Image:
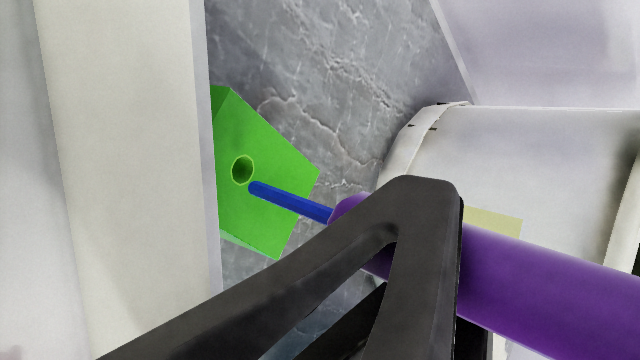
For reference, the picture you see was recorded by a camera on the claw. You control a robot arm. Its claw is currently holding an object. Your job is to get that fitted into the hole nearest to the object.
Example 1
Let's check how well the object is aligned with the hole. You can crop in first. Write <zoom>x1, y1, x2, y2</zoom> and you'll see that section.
<zoom>150, 80, 320, 250</zoom>
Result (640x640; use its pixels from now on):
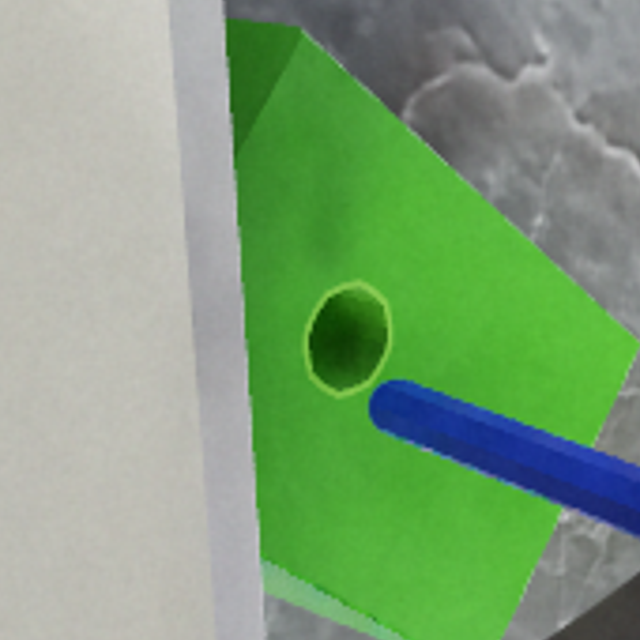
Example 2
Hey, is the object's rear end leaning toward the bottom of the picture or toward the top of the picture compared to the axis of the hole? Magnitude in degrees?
3 deg down
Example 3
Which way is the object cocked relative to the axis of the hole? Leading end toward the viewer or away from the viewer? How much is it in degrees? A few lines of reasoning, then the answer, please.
If it were straight, the object would be seen about 45° from end-on
It's seen about 37° from end-on
Its rear end leans 45 - 37 = 8° toward the viewer, so its leading end points away from the viewer
So: 8 deg away
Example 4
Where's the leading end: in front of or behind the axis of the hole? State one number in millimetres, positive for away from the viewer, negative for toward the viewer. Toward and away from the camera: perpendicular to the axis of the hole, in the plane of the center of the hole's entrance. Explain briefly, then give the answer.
Leading end at (380, 401), hole at (349, 339)
Gap along the axis ≈ 10.6 mm
Pushed straight in, it lands at (302, 378)
Its miss has a component of 34.0 px toward the viewer
Scale that way ≈ 8.08 px/mm
Offset = 34.0 / 8.08 = 4.2 mm
So: -4.2
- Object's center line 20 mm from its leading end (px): (521, 456)
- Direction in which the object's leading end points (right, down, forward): [-0.66, -0.21, 0.72]
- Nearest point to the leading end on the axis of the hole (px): (427, 360)
